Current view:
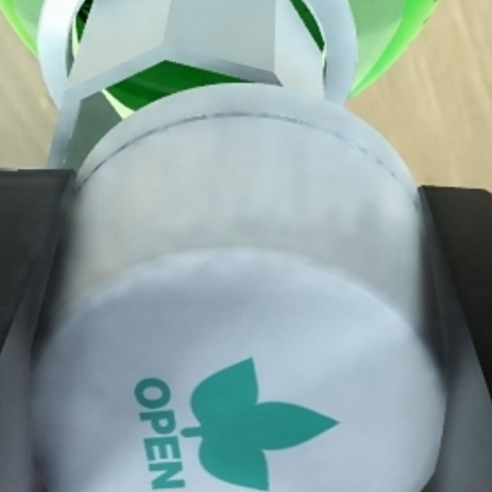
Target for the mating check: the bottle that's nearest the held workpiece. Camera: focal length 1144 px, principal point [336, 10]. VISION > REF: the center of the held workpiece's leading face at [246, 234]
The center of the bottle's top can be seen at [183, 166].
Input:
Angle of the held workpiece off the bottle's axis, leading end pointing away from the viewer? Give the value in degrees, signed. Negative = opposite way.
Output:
1
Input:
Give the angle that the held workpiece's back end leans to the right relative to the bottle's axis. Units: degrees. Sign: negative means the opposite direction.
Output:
0
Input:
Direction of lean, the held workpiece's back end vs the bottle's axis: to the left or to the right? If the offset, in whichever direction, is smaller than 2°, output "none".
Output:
none
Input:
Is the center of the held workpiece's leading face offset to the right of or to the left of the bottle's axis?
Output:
Right
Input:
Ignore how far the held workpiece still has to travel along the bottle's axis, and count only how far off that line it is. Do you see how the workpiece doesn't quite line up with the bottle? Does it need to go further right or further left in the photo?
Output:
It needs to go further left.
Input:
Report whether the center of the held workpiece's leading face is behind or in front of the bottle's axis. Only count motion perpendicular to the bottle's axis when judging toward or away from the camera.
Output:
Behind
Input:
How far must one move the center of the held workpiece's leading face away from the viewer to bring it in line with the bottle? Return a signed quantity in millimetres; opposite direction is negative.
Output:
-1.7
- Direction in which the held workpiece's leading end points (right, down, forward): [-0.03, -0.46, 0.89]
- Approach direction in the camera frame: [-0.03, -0.48, 0.88]
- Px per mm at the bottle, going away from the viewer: 9.3
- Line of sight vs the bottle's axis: 37°
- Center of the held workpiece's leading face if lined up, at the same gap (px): [177, 212]
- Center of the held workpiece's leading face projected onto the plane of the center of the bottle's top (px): [249, 187]
